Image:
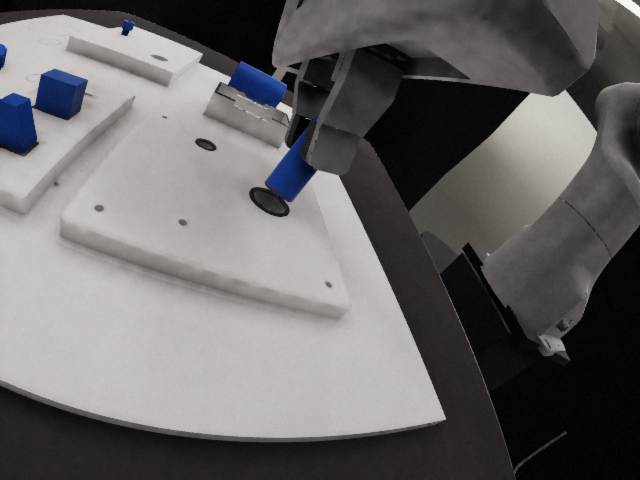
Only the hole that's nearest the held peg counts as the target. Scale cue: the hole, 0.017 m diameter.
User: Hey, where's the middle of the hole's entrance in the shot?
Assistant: (269, 201)
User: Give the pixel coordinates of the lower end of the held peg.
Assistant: (277, 192)
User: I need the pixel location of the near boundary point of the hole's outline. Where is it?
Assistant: (265, 208)
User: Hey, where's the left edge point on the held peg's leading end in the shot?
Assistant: (264, 182)
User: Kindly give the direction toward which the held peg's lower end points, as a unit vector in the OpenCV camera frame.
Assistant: [-0.62, 0.76, 0.19]
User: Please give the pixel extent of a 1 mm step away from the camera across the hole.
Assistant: 1.0
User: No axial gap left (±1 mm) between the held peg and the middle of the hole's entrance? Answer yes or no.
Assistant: no
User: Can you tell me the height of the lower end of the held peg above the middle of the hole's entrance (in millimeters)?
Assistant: 7.0
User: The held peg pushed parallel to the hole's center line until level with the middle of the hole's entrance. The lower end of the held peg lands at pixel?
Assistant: (270, 203)
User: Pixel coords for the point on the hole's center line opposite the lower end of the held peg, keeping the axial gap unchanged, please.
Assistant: (276, 190)
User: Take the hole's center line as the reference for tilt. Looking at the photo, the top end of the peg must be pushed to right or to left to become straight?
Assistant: left
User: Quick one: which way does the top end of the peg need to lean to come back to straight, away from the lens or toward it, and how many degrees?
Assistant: Toward the lens, 17°
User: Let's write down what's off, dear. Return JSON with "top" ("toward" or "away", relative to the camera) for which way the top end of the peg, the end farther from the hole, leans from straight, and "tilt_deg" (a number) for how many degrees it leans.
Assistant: {"top": "away", "tilt_deg": 17}
